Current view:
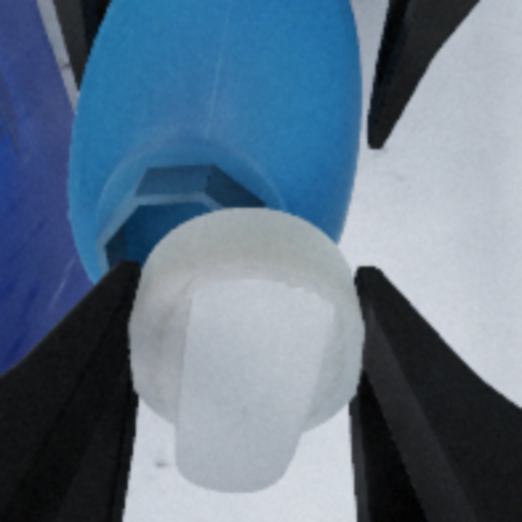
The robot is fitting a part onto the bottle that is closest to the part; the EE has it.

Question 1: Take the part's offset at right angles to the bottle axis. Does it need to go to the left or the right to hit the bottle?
left

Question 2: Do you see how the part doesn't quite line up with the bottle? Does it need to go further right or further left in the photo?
It needs to go further left.

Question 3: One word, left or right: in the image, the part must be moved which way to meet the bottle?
left

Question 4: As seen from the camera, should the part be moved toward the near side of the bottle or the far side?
near

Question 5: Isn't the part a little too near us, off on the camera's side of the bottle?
No

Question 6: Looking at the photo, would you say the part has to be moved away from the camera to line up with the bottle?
No

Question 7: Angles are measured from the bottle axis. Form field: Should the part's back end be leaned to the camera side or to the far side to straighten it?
The back end should be leaned 3° to the camera side.

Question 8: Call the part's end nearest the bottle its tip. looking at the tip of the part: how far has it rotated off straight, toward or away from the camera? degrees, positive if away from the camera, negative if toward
-3°

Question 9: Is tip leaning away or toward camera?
toward

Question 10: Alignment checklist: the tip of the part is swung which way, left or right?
left

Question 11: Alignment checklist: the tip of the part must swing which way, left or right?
right

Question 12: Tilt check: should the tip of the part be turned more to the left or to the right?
right
